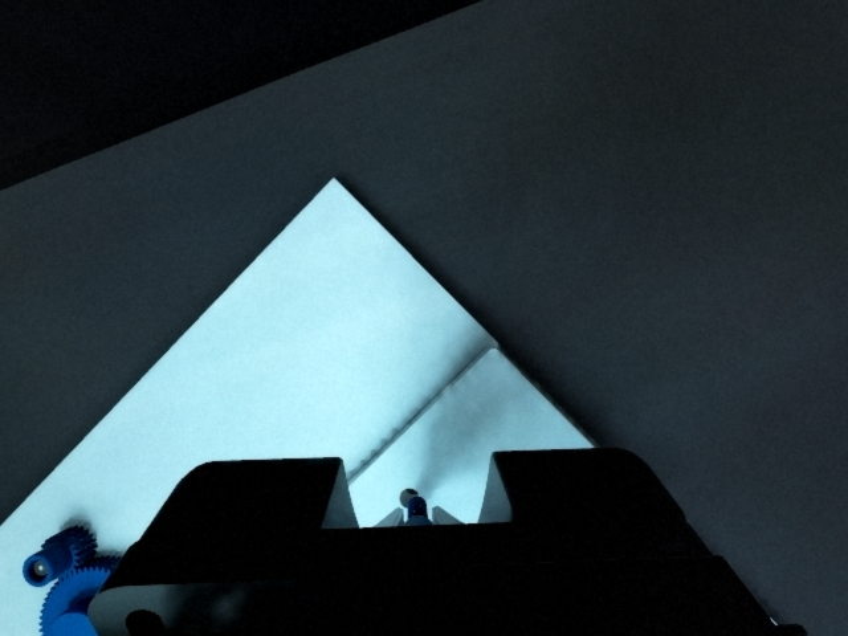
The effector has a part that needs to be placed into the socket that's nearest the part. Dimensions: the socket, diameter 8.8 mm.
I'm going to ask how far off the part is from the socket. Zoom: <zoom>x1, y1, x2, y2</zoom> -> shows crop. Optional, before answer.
<zoom>310, 430, 450, 570</zoom>
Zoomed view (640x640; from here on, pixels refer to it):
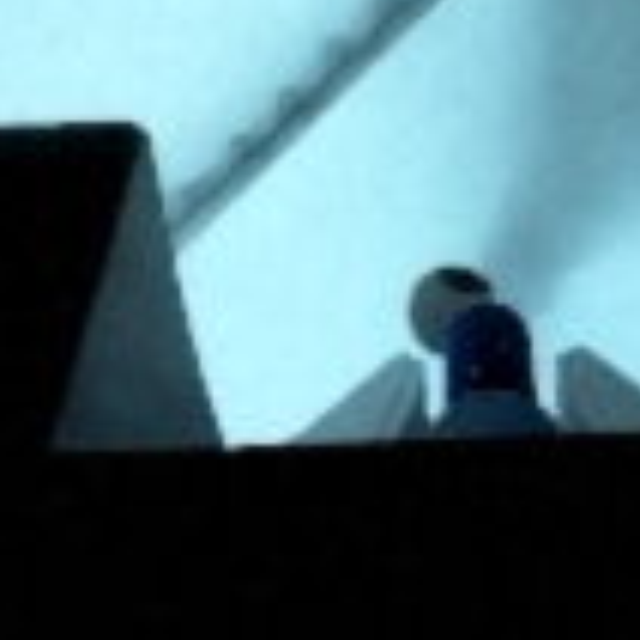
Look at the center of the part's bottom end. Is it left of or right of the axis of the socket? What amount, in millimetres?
right, 3.9 mm
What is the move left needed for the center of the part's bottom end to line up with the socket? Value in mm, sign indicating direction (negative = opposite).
3.9
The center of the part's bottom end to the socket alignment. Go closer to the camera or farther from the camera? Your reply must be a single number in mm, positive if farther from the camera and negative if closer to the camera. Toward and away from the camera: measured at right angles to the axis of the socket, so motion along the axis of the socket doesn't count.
1.3
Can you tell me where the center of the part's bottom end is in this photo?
(487, 344)
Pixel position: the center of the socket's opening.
(453, 312)
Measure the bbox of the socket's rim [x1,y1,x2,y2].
[408, 266, 498, 358]
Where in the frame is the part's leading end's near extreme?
(498, 300)
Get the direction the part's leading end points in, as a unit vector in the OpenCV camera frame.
[-0.04, -0.01, 1.00]
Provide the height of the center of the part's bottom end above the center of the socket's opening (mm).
6.6 mm
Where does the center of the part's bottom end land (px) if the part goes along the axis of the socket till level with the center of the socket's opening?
(494, 311)
